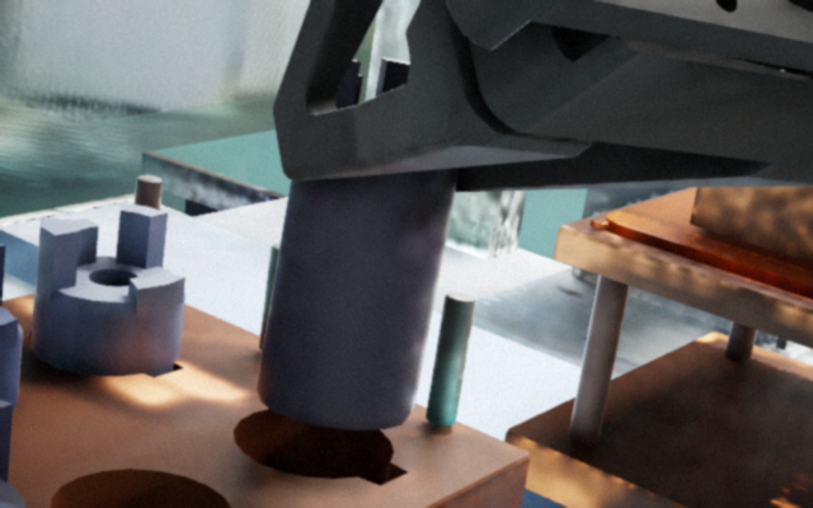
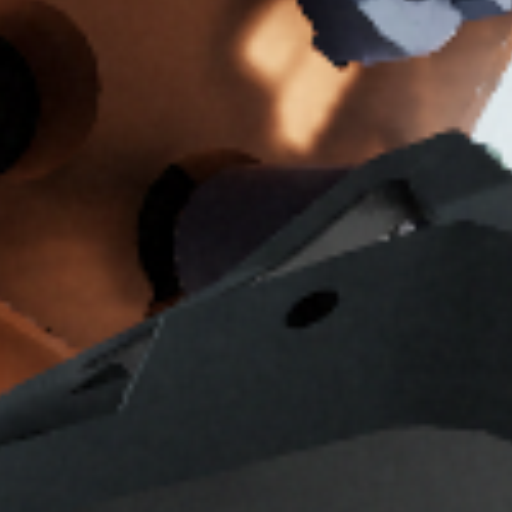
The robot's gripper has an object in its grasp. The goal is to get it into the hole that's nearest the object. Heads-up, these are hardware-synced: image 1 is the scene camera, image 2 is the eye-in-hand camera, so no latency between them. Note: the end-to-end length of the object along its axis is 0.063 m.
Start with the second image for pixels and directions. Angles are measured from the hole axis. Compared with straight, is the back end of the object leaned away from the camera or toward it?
Away from the camera
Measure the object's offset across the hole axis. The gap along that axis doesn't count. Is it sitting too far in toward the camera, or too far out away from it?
Too far out away from it
